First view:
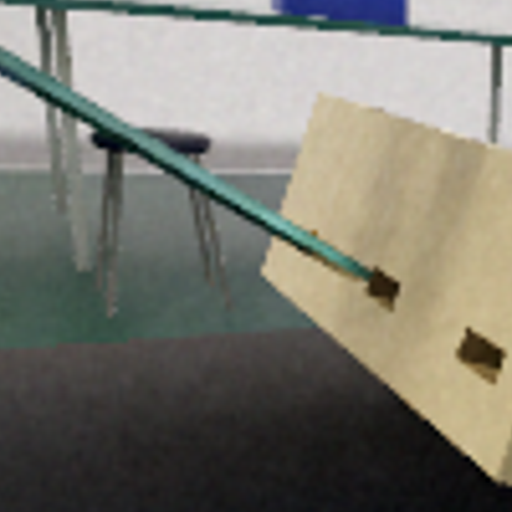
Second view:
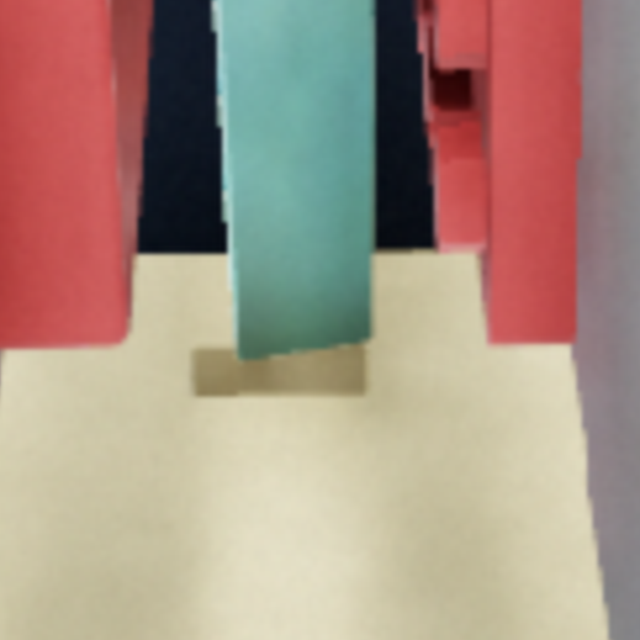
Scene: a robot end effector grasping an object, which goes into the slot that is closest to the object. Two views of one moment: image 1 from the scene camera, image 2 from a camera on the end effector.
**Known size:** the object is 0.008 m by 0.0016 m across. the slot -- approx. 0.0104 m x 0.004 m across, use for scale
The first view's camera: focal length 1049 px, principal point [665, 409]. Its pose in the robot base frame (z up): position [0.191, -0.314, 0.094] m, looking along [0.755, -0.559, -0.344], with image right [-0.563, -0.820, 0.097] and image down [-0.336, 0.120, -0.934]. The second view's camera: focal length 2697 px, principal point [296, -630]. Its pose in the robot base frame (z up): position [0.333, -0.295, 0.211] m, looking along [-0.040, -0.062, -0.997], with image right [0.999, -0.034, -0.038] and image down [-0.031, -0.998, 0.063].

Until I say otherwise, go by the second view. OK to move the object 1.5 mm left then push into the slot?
No. Swing the object's rear end 15 deg farther from the camera, pivoting on its leading end. Twist it 10 deg clockwise, as seen from its rear end. Then make that move, and guide it straight in.

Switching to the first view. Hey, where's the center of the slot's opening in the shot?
[382, 288]

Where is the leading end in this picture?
[360, 275]

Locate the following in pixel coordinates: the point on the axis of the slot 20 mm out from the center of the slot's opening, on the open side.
[229, 246]

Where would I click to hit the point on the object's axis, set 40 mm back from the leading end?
[52, 91]

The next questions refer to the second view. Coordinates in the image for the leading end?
[303, 341]

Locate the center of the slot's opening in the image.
[278, 370]

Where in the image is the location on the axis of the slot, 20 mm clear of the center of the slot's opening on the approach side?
[267, 87]

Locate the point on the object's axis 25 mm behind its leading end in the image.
[295, 59]

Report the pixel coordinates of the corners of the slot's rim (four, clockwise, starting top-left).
[191, 347], [367, 345], [367, 395], [187, 396]

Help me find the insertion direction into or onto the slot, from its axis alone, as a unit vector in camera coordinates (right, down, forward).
[0.03, 0.93, 0.37]

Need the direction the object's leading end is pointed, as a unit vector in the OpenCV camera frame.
[0.02, 0.80, 0.60]

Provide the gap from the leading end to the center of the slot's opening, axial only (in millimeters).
2.8 mm

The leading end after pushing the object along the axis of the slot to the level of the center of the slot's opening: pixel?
[304, 378]

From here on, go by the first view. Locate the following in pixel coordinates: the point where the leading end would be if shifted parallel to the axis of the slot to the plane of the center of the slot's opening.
[379, 280]

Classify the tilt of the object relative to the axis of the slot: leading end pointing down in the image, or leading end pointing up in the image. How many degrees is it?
Down, 15 deg

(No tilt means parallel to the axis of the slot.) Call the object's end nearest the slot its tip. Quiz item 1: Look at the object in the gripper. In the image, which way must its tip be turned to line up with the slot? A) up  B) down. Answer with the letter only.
A

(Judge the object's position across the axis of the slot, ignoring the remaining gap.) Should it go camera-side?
Yes.

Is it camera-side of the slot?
No.
